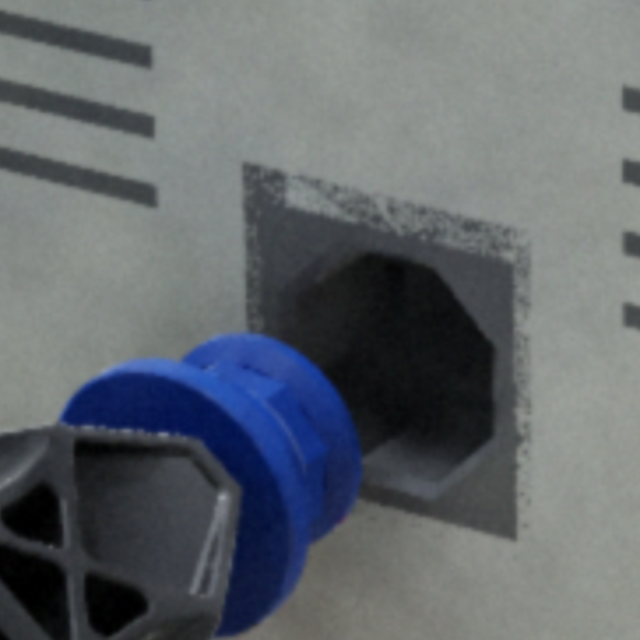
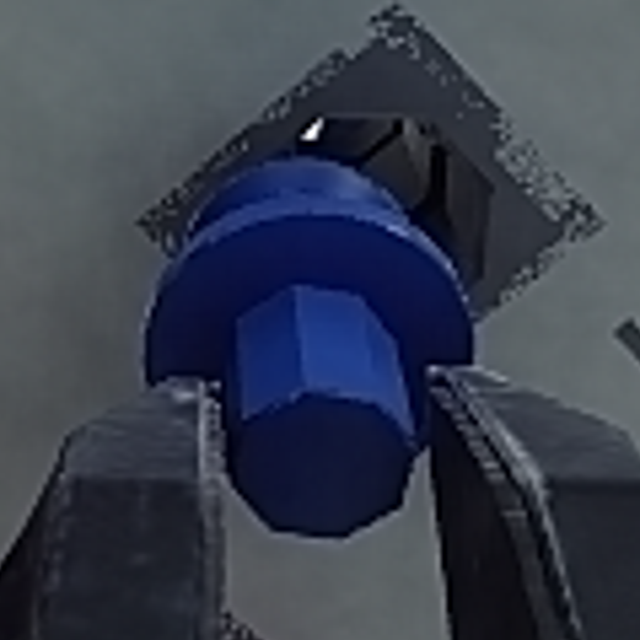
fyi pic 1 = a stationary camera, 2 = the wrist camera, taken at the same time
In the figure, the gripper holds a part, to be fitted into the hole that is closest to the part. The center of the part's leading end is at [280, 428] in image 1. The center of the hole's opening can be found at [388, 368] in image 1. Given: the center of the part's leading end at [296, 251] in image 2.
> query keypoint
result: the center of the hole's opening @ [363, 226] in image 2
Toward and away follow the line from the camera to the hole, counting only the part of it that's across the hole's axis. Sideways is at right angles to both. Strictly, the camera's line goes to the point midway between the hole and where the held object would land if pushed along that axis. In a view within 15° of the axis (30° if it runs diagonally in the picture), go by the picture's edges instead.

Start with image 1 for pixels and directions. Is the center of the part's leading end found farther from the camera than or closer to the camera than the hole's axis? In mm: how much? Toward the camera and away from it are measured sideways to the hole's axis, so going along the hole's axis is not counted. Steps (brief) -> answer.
Image 1: leading end at [280, 428], hole at [388, 368]
Image 2: leading end at [296, 251], hole at [363, 226]
Let g be the gap along the axis, d the offset away from image 1's camera, and s the offset downward in image 1
s ≈ -0.6 mm
In image 1 it looks 9.8 mm out along the axis: 0.66 g + 0.75 d = 9.8
In image 2 it looks -5.6 mm across the axis (right is positive): -0.91 d - 0.4 s = -5.6
Solving: g = 7.6 mm, d = 6.4 mm
Answer: farther, 6.4 mm
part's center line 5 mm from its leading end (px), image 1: [244, 452]
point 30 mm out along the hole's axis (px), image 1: [170, 506]
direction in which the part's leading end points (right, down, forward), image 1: [0.59, -0.39, 0.71]
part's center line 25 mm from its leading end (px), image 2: [319, 439]
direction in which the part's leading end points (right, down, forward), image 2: [0.00, -0.38, 0.92]
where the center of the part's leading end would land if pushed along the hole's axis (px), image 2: [289, 210]
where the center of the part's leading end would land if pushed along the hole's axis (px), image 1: [334, 394]

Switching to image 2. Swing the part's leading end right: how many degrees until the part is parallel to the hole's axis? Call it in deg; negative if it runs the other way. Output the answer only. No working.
-1
